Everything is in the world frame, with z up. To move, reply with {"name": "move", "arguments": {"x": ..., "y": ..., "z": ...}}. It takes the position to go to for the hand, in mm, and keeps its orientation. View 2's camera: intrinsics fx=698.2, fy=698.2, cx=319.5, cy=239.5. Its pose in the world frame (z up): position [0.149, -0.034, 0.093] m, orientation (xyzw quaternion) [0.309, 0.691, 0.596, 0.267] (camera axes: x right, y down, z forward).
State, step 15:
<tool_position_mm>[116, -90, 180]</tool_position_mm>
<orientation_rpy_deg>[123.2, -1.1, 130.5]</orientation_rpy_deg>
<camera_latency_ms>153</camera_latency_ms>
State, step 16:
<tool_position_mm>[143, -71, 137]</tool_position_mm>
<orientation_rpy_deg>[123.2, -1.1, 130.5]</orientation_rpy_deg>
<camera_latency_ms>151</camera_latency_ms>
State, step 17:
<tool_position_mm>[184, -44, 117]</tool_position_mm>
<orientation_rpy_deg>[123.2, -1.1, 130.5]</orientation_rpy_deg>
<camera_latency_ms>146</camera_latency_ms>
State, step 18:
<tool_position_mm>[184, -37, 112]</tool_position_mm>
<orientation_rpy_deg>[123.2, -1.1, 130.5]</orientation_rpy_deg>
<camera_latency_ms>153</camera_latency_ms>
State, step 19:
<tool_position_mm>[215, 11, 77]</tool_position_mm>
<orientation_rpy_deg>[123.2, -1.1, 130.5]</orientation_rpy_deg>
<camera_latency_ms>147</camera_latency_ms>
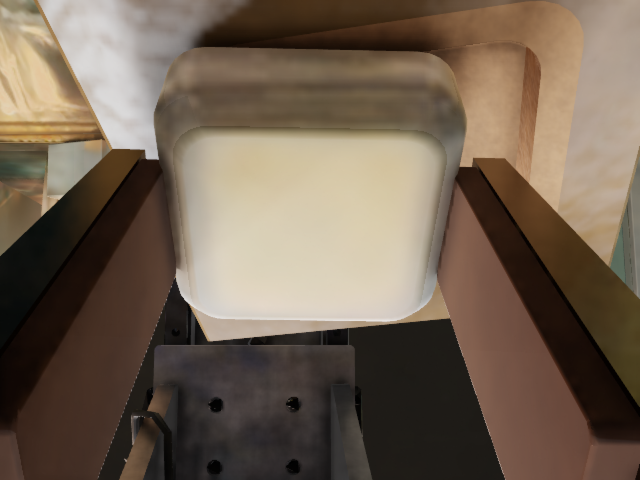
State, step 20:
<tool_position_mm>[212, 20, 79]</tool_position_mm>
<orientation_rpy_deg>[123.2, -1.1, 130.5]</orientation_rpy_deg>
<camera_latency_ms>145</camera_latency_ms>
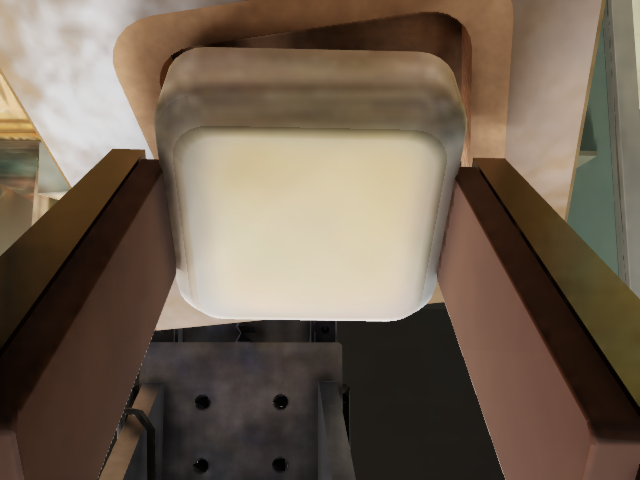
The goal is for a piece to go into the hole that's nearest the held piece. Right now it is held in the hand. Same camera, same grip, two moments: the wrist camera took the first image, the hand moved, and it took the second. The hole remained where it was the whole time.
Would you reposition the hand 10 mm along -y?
{"name": "move", "arguments": {"x": 212, "y": 10, "z": 79}}
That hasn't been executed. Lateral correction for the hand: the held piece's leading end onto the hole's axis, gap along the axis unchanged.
{"name": "move", "arguments": {"x": 211, "y": 22, "z": 79}}
